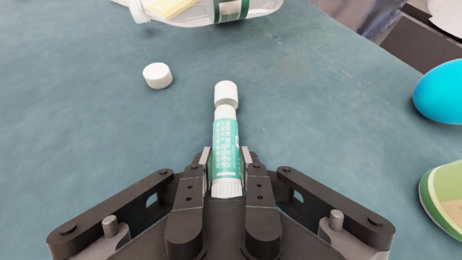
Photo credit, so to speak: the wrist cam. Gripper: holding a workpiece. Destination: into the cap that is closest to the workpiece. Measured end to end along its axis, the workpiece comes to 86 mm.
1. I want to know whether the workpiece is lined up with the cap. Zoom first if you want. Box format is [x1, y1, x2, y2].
[170, 80, 280, 190]
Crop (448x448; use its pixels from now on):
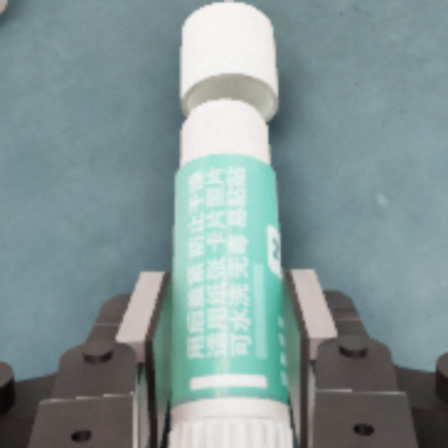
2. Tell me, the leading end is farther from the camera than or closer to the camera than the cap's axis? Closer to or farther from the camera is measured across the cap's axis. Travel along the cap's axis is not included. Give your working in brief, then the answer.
Leading end at [224, 121], cap at [230, 105]
Gap along the axis ≈ 6.6 mm
Pushed straight in, it lands at [224, 100]
Its miss has a component of 4.8 px closer to the camera
Scale that way ≈ 2.45 px/mm
Offset = 4.8 / 2.45 = 2.0 mm
So: closer
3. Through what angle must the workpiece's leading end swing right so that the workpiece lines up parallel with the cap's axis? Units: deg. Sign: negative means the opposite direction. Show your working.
Leading end at [224, 121]
50 mm back along its center line: [228, 310]
If it were straight, that would be at [230, 306]
The difference has a component of 2.3 px left
At about 4.63 px/mm, that's 2.3 / 4.63 = 0.5 mm
Its rear end leans asin(0.5 / 50) = 1° that way, so its leading end points right
So: -1
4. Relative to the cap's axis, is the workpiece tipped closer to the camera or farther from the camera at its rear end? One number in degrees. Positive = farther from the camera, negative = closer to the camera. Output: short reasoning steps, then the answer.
Leading end at [224, 121]
50 mm back along its center line: [228, 310]
If it were straight, that would be at [230, 306]
The difference has a component of 3.6 px farther from the camera
At about 1.75 px/mm, that's 3.6 / 1.75 = 2.1 mm
Its rear end leans asin(2.1 / 50) = 2° that way, so its leading end points closer to the camera
So: 2
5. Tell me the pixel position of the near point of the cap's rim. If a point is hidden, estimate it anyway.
[229, 77]
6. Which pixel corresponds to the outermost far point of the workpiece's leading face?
[225, 141]
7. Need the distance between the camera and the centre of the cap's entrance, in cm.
18.4 cm
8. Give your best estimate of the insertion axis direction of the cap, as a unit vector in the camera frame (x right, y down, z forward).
[-0.04, -0.86, 0.51]
